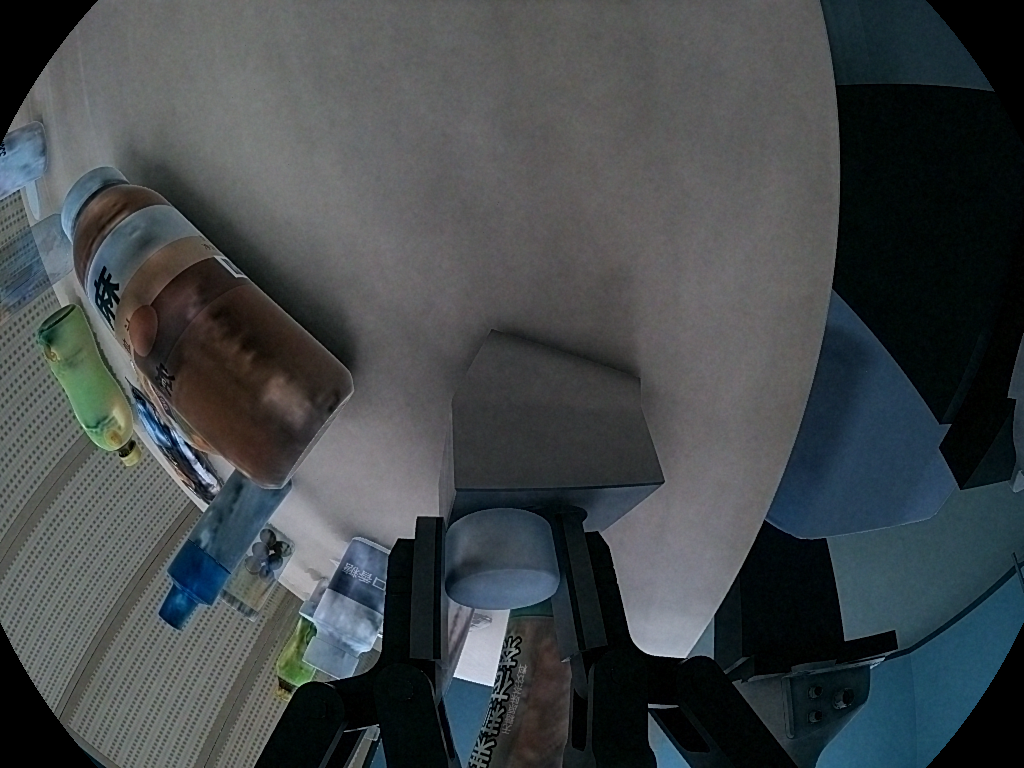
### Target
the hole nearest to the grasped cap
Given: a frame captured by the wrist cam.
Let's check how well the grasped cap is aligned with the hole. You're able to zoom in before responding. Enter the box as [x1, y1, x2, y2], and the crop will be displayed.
[420, 350, 710, 640]
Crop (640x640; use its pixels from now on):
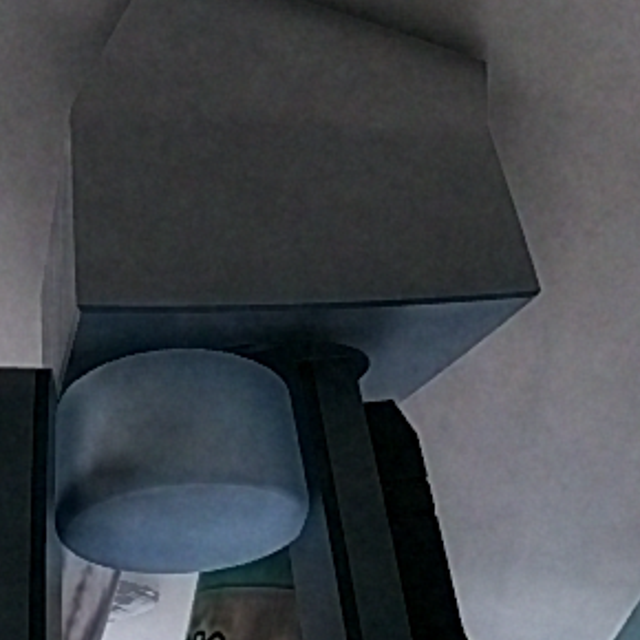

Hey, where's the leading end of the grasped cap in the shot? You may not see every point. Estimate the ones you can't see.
(174,411)

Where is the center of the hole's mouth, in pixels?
(247,384)

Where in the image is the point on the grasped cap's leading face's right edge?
(291,397)

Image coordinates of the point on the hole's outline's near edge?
(248,344)

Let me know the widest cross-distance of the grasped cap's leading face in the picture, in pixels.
236 px

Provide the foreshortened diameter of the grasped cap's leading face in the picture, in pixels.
118 px

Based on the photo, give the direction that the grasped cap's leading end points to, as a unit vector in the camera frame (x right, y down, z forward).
[-0.09, -0.60, 0.80]

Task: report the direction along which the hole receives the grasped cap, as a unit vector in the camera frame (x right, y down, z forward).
[-0.11, -0.79, 0.61]

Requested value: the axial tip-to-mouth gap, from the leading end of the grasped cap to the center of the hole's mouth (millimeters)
4.5 mm

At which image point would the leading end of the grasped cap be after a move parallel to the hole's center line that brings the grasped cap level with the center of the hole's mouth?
(170,378)

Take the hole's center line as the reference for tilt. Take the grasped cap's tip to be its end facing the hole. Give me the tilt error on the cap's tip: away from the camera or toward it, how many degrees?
Away from the camera, 15.1°

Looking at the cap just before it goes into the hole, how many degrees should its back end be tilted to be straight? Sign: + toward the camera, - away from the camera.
-15.1°

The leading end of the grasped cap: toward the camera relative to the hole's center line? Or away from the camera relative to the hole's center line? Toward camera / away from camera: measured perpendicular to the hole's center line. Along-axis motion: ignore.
toward
